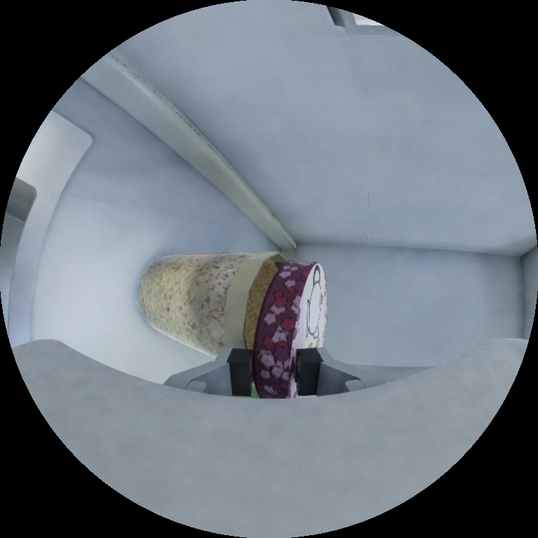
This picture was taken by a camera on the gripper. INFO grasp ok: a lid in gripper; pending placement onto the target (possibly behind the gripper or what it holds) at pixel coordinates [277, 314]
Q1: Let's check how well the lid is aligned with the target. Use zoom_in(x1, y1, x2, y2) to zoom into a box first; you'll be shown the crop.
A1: zoom_in(100, 170, 420, 490)
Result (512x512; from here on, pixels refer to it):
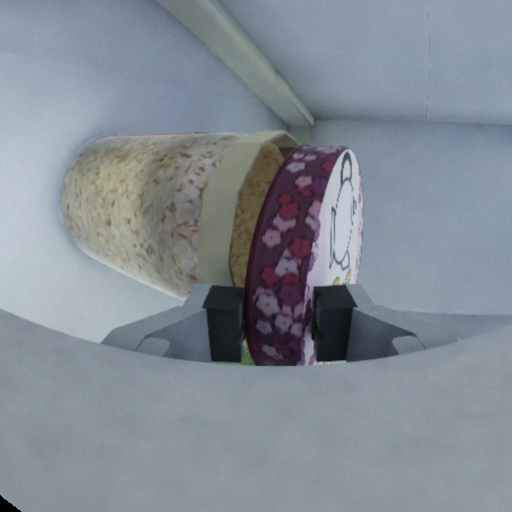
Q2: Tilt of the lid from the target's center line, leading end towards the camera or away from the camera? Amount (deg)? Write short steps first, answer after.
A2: If it were straight, the lid would be seen about 72° from end-on
It's seen about 72° from end-on
Its back end leans 72 - 72 = 0°
So: 0°
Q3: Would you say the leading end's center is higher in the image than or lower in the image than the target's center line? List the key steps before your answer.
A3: Leading end at (303, 261), target at (283, 230)
Gap along the axis ≈ 14.1 mm
Pushed straight on, it lands at (274, 256)
Its miss has a component of 27.3 px down in the image
Scale that way ≈ 2.11 px/mm
Offset = 27.3 / 2.11 = 12.9 mm
So: Lower
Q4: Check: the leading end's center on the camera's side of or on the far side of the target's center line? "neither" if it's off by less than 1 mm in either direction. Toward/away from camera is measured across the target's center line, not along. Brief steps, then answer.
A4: Leading end at (303, 261), target at (283, 230)
Gap along the axis ≈ 14.1 mm
Pushed straight on, it lands at (274, 256)
Its miss has a component of 4.9 px towards the camera
Scale that way ≈ 0.82 px/mm
Offset = 4.9 / 0.82 = 6.0 mm
So: Camera's side
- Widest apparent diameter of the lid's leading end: 234 px
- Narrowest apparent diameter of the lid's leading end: 84 px
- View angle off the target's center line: 68°
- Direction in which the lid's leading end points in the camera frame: [-0.89, -0.02, 0.45]
